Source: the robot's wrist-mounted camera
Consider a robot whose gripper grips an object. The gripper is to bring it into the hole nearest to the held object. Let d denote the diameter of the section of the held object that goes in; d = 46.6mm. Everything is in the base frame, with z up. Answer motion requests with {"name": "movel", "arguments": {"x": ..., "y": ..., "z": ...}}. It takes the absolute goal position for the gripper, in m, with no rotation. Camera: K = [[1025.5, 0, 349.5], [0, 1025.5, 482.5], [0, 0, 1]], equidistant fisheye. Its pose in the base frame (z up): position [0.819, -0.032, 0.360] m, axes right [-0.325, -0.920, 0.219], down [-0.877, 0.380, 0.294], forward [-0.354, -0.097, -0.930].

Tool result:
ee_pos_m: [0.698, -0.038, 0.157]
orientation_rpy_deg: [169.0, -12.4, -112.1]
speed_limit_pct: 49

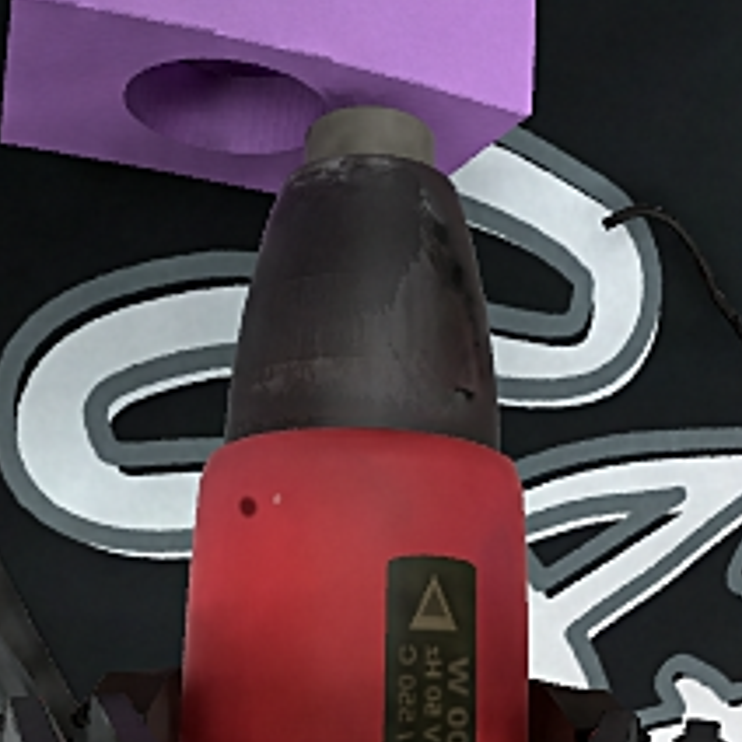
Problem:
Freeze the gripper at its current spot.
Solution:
{"name": "movel", "arguments": {"x": 0.698, "y": -0.038, "z": 0.157}}

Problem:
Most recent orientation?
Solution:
[169.0, -12.4, -112.1]
